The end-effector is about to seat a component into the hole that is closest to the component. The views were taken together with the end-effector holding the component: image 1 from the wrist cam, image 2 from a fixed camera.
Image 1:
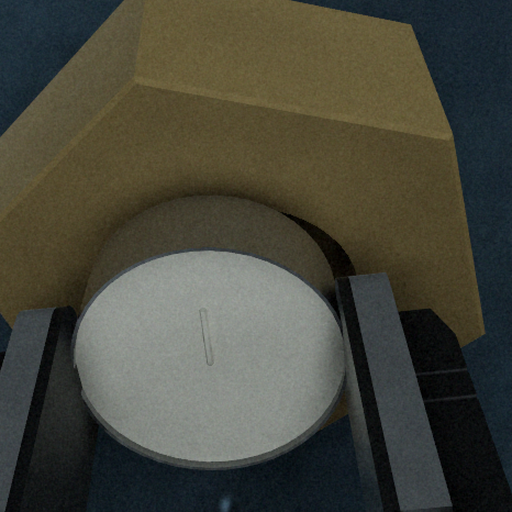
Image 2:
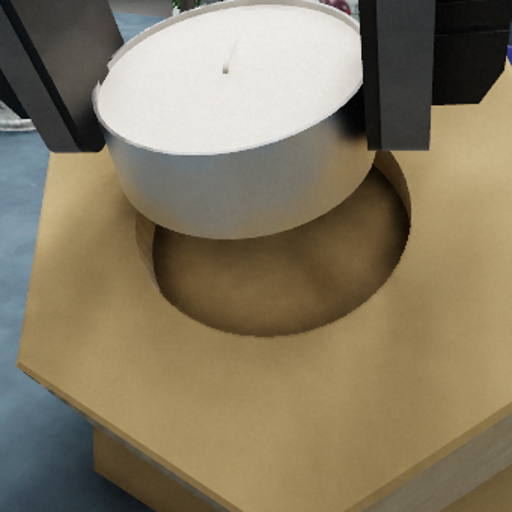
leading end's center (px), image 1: (211,304)
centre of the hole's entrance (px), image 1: (234,299)
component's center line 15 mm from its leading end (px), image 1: (209,367)
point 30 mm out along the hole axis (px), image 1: (237,464)
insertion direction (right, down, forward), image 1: [0.00, -0.65, 0.76]
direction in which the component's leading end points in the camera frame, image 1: [0.01, -0.45, 0.89]
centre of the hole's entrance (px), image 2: (262,206)
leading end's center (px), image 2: (240,146)
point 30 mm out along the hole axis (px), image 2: (216,73)
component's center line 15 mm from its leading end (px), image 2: (223,64)
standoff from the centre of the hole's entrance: 6 mm
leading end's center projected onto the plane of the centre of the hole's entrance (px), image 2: (248,171)
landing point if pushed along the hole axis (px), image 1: (212,273)

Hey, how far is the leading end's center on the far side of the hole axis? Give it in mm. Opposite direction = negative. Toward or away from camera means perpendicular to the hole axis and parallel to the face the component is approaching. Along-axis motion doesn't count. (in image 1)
-6

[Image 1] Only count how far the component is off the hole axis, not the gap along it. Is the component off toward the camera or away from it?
toward

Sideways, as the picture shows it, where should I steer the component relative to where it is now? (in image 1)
Further right

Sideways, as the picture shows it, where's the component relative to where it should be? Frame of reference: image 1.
Too far left

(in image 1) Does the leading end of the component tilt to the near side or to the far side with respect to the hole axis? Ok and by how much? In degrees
far side, 13 degrees

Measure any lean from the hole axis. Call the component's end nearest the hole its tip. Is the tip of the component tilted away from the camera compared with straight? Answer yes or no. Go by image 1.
yes

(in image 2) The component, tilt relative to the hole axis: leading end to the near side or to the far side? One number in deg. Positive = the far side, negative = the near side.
-12

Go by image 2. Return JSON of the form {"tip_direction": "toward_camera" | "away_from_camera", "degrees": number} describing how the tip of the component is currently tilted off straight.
{"tip_direction": "toward_camera", "degrees": 12}

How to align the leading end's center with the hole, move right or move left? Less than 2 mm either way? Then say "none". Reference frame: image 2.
none

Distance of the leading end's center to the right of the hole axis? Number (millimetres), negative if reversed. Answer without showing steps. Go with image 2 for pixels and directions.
0
